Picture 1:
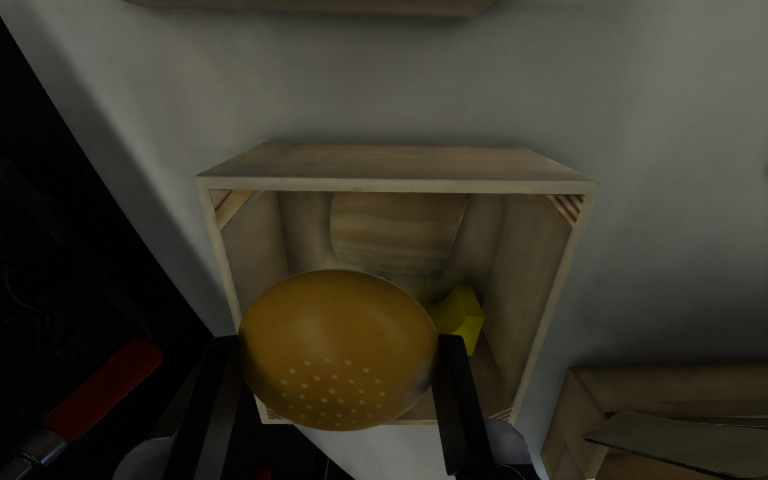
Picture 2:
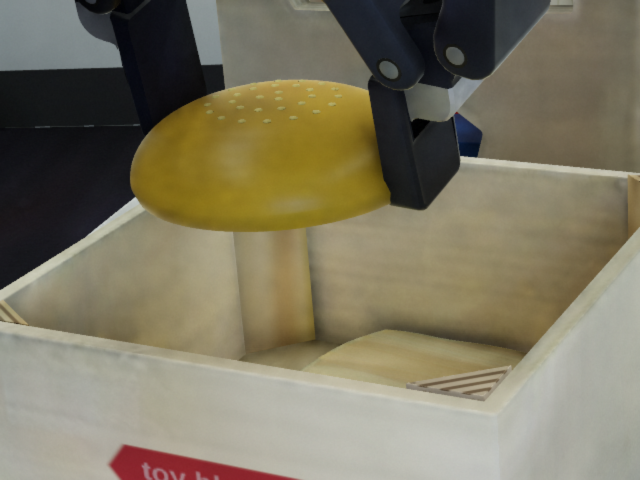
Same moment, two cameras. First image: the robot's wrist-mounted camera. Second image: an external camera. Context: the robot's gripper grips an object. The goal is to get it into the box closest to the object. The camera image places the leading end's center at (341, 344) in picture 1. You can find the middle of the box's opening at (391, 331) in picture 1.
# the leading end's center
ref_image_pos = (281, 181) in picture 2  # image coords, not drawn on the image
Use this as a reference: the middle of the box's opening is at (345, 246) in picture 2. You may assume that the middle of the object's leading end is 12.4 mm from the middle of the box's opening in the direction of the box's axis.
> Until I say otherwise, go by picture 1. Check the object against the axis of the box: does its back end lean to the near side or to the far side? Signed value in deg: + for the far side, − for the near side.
0

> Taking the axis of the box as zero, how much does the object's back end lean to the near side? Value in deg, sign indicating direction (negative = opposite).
0

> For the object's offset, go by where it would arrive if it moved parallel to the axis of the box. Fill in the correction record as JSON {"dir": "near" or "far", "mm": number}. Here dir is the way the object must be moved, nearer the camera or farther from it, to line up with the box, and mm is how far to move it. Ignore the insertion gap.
{"dir": "far", "mm": 4.5}

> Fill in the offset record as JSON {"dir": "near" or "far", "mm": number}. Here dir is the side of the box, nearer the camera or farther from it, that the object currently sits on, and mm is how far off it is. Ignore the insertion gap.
{"dir": "near", "mm": 4.5}

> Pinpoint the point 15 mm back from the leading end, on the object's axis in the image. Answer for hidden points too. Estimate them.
(335, 379)

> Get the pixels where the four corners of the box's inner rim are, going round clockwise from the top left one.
(207, 188), (584, 193), (507, 421), (268, 419)

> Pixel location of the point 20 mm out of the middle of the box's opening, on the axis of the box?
(393, 372)

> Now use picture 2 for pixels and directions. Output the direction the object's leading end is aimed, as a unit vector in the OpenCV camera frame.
[0.09, 0.92, 0.37]

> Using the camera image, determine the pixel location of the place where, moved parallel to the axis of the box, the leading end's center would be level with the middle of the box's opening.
(285, 229)

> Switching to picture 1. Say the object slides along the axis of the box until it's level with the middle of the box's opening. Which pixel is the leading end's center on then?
(345, 321)
